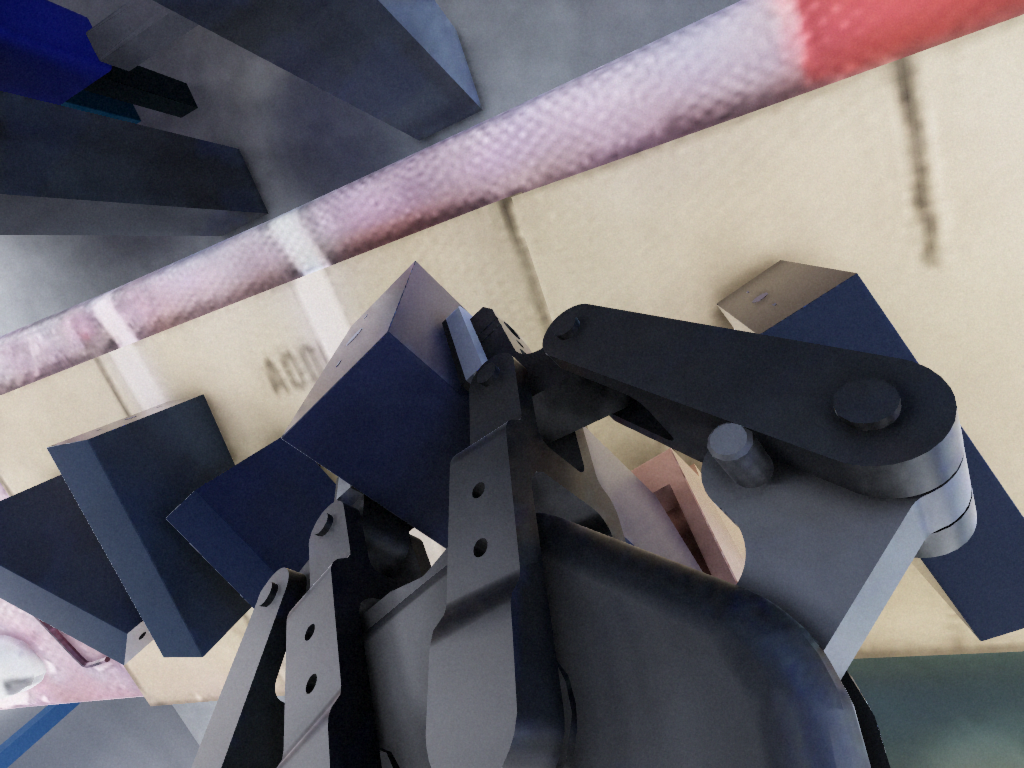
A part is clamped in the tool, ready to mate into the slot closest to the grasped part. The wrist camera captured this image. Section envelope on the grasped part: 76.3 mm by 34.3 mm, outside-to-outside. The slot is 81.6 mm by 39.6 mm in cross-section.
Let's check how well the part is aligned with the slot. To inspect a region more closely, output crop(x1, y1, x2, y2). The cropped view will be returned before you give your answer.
crop(320, 148, 940, 768)
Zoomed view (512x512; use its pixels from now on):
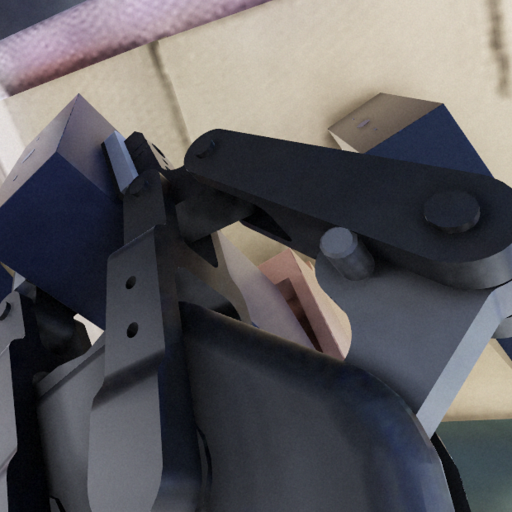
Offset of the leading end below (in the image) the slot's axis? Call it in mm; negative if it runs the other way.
0.5
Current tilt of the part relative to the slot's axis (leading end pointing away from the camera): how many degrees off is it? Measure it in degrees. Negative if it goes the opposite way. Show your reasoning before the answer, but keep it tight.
Leading end at (280, 356)
50 mm back along its center line: (220, 305)
If it were straight, that would be at (224, 317)
The difference has a component of 10.6 px away from the camera
At about 1.78 px/mm, that's 10.6 / 1.78 = 6.0 mm
Its back end leans asin(6.0 / 50) = 7° that way, so its leading end points towards the camera
=> -7
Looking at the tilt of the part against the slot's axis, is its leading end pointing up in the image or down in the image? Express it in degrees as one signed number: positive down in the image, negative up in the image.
4
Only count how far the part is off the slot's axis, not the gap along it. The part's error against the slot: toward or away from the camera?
Toward
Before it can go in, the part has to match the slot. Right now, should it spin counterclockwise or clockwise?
clockwise
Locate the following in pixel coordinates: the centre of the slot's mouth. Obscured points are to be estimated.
(283, 357)
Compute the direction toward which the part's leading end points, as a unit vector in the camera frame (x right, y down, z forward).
[0.67, 0.63, 0.39]
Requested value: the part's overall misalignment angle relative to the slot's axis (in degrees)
8°
